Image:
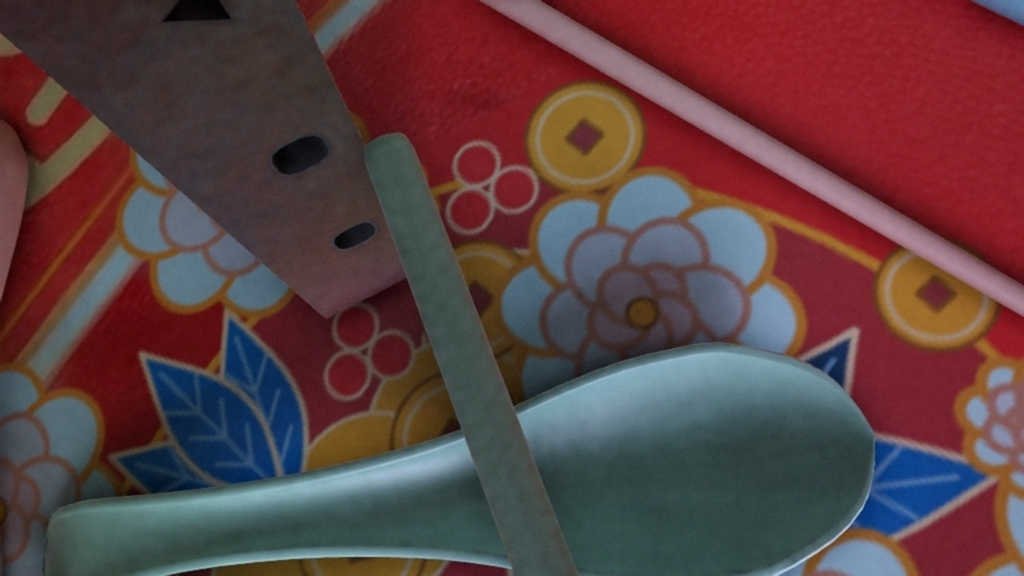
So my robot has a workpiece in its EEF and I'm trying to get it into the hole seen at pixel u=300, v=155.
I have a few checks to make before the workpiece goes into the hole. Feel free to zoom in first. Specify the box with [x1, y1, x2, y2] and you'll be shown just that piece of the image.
[230, 20, 540, 330]
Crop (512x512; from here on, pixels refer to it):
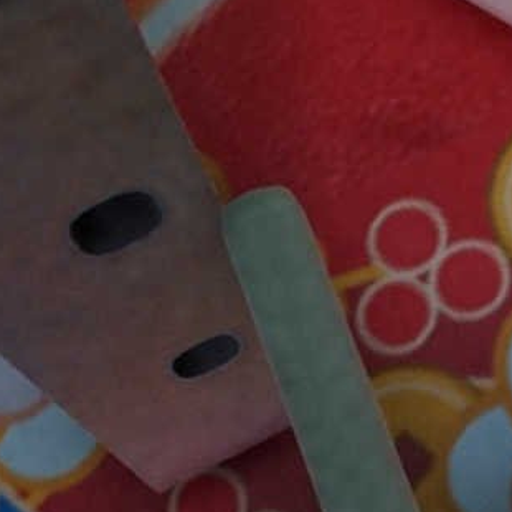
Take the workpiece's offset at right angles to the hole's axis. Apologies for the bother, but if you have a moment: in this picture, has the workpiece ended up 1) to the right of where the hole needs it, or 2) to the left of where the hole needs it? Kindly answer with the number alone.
1
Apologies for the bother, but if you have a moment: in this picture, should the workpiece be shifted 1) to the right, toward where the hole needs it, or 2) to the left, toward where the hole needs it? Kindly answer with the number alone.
2
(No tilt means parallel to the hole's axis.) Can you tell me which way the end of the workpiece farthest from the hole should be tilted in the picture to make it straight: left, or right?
Right
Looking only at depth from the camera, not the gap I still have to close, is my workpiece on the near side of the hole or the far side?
It's on the near side.
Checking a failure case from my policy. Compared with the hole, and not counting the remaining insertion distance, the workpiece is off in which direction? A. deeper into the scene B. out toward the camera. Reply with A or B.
B
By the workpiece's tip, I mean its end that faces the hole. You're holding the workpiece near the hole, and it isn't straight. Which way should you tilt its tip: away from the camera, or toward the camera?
away
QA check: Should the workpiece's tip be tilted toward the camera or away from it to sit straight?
The tip should be tilted 2° away from the camera.
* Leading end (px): (254, 198)
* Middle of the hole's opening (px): (116, 224)
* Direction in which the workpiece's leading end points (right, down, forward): [-0.36, -0.90, 0.24]
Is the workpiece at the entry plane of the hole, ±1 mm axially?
No
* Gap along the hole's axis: 3.9 mm
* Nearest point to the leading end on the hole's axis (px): (137, 266)
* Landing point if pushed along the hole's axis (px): (232, 156)
